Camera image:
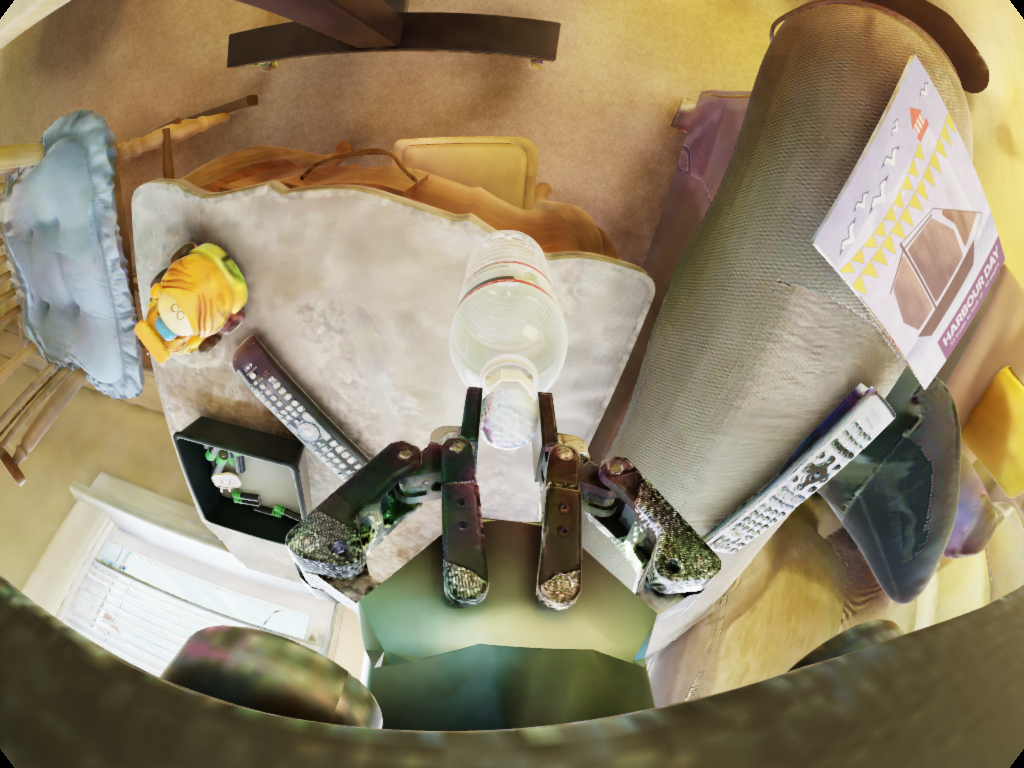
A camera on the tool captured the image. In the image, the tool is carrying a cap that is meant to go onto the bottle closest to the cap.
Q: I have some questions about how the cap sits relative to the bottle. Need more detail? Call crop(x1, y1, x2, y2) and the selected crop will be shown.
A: crop(460, 370, 560, 470)
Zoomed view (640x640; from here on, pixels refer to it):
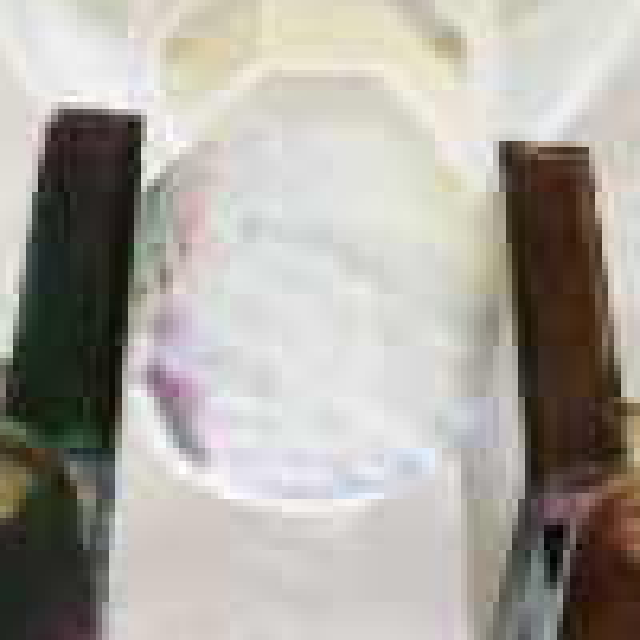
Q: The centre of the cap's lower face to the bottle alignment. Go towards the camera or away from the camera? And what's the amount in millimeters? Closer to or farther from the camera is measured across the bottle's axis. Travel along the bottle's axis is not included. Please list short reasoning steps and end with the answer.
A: Leading end at (306, 276), bottle at (315, 178)
Gap along the axis ≈ 3.5 mm
Pushed straight on, it lands at (305, 246)
Its miss has a component of 67.5 px away from the camera
Scale that way ≈ 11.48 px/mm
Offset = 67.5 / 11.48 = 5.9 mm
Answer: towards, 5.9 mm
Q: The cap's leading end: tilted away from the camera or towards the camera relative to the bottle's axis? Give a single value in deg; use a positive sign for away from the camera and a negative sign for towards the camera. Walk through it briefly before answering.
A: Leading end at (306, 276)
10 mm back along its center line: (306, 367)
If it were straight, that would be at (307, 368)
The difference has a component of 1.6 px towards the camera
At about 11.52 px/mm, that's 1.6 / 11.52 = 0.1 mm
Its back end leans asin(0.1 / 10) = 1° that way, so its leading end points away from the camera
Answer: 1
